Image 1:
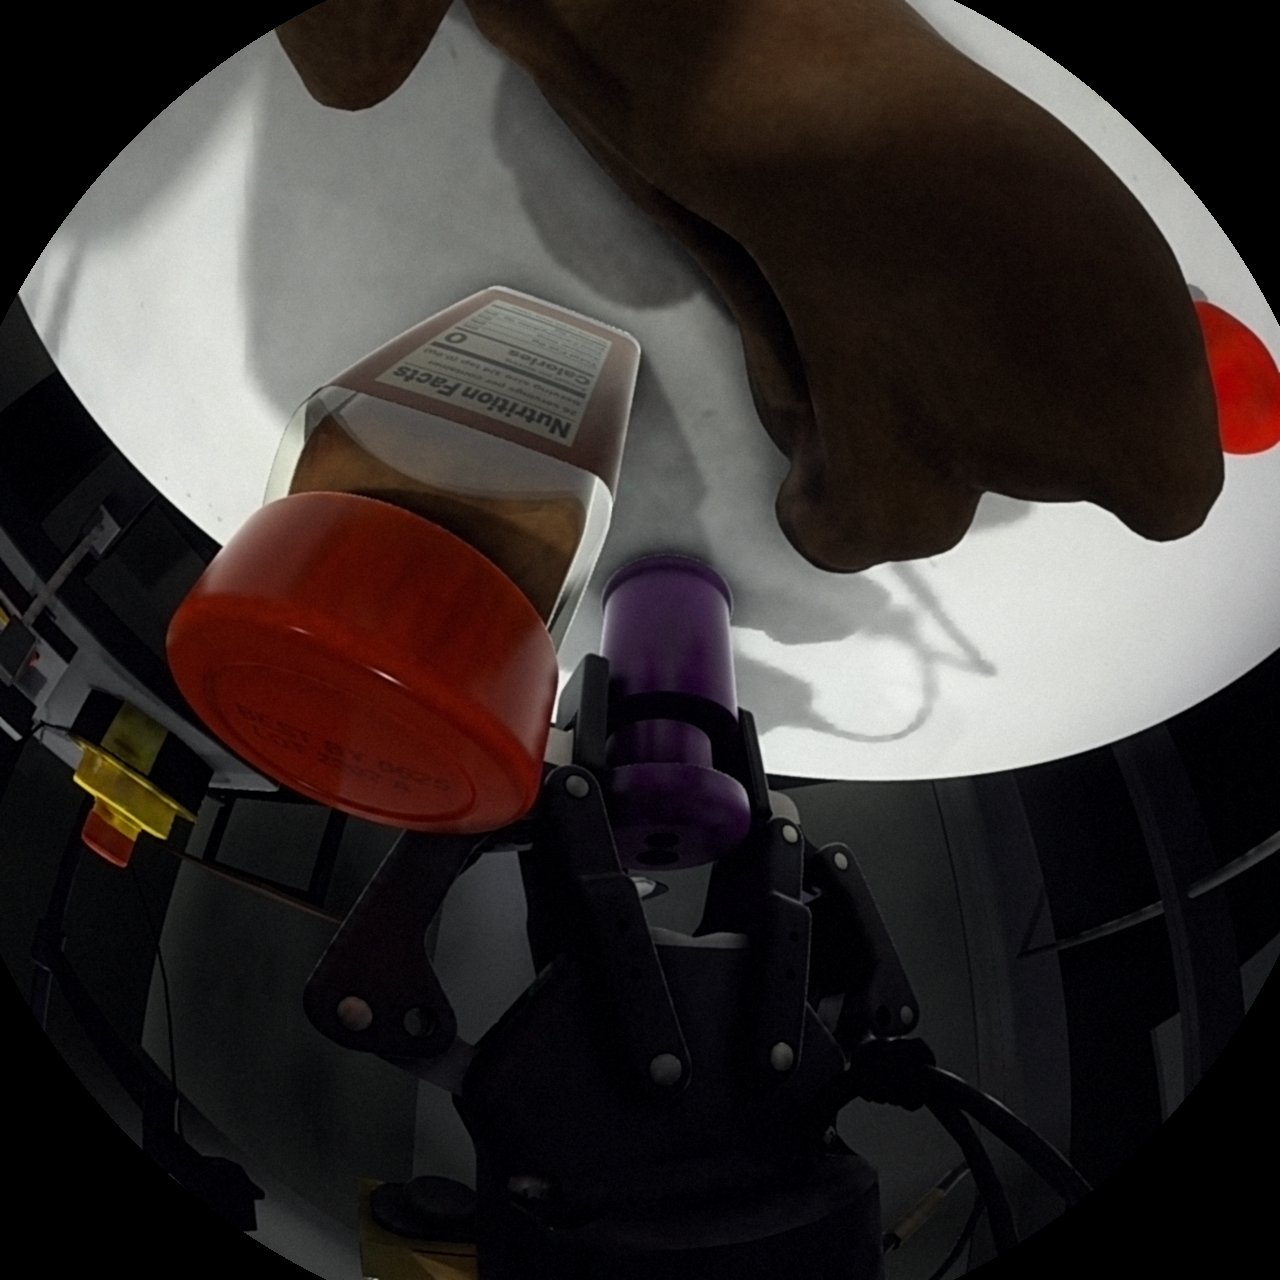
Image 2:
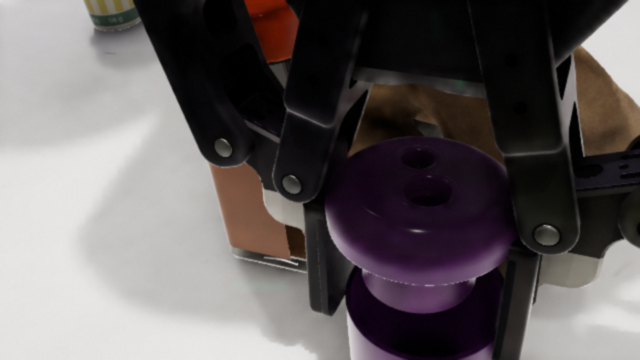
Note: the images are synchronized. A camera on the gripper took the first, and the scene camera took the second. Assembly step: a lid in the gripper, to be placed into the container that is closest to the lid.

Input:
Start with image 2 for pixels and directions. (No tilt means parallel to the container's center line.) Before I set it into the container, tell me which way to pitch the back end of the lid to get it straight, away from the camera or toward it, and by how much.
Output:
Toward the camera by 4°

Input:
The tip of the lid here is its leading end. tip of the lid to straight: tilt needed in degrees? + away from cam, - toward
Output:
+4°

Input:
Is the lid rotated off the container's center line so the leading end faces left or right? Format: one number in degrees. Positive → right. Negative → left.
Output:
-1

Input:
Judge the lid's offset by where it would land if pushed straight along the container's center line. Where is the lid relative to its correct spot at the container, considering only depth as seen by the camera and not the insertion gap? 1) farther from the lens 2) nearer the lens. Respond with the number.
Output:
1

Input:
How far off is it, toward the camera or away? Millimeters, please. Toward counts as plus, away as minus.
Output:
-1.7 mm

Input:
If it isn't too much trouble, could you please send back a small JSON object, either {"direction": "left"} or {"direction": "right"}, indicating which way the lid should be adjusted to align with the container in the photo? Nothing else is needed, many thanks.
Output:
{"direction": "right"}

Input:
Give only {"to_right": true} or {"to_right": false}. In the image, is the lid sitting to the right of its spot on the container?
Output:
{"to_right": false}
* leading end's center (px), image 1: (658, 749)
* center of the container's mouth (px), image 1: (664, 733)
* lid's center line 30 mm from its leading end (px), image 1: (659, 850)
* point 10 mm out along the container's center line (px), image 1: (663, 764)
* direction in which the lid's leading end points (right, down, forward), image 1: [0.01, -0.71, 0.70]
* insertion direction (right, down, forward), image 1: [0.05, -0.75, 0.66]
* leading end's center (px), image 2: (418, 270)
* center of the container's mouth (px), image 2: (426, 292)
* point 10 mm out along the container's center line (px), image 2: (427, 266)
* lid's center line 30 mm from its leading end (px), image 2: (423, 176)
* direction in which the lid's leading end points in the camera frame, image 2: [0.05, 0.81, 0.59]
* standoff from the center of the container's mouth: 6.3 mm
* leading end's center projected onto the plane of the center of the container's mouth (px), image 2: (417, 286)
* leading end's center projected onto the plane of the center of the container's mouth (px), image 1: (658, 729)

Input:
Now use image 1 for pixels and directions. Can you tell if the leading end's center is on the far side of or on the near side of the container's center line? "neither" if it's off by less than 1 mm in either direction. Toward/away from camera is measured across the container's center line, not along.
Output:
near side

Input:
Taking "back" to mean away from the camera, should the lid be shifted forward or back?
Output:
back
